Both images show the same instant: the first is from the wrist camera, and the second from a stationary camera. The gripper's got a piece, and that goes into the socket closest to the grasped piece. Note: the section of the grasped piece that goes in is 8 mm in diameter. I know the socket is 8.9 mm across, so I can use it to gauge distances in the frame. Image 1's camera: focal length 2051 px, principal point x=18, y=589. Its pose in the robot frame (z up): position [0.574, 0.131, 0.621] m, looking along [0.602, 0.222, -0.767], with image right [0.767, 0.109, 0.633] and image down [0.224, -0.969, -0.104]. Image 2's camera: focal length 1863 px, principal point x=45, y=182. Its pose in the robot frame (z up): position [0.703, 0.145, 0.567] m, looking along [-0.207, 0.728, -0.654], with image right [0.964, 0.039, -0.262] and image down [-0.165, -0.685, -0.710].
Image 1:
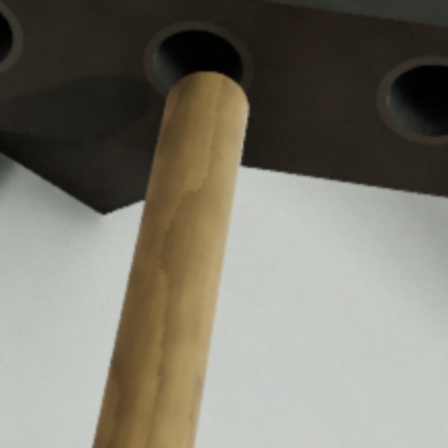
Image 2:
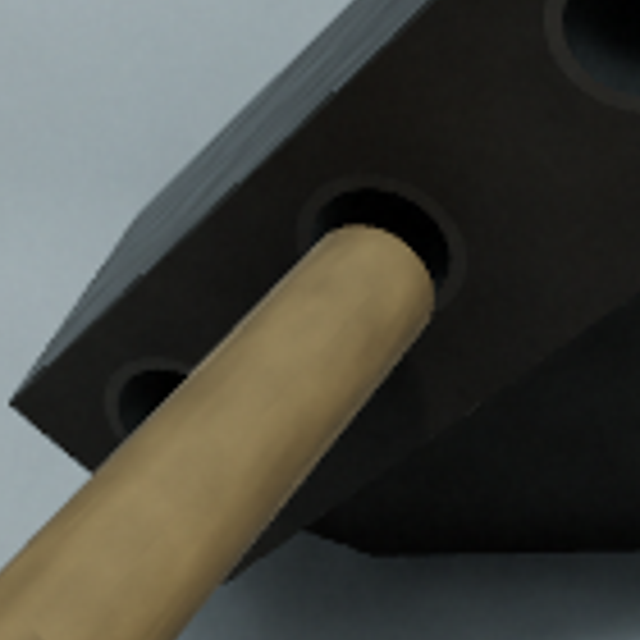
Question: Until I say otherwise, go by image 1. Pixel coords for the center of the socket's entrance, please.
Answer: x=198, y=66
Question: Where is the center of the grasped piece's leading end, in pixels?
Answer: x=208, y=101
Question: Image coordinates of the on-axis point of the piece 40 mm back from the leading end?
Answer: x=161, y=352
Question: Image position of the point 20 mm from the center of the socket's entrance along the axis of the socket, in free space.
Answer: x=163, y=206
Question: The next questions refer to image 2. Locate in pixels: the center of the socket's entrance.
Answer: x=379, y=249
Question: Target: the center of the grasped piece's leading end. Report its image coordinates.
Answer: x=376, y=278
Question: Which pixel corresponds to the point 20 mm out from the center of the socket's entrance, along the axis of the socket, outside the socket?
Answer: x=279, y=452
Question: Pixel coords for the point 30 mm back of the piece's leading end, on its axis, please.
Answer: x=142, y=544
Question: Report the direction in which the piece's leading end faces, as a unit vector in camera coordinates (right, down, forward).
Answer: [0.51, -0.38, 0.77]
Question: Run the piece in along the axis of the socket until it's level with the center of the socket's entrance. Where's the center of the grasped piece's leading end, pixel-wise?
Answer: x=398, y=234
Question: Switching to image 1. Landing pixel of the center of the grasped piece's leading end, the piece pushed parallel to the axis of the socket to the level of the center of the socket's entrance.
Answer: x=215, y=69
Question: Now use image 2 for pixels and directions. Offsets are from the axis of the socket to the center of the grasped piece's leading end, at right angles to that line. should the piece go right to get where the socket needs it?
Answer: no
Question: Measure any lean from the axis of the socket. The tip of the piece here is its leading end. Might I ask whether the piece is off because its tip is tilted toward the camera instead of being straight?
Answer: No
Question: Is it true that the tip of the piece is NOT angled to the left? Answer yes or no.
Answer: yes
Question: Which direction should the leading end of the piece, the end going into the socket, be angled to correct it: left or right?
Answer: left
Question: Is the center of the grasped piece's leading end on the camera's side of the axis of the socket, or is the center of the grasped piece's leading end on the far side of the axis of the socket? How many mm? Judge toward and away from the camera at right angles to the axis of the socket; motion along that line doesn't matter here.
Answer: Camera's side, 2 mm
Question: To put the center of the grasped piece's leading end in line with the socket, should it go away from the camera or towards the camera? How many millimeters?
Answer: Away, 2 mm
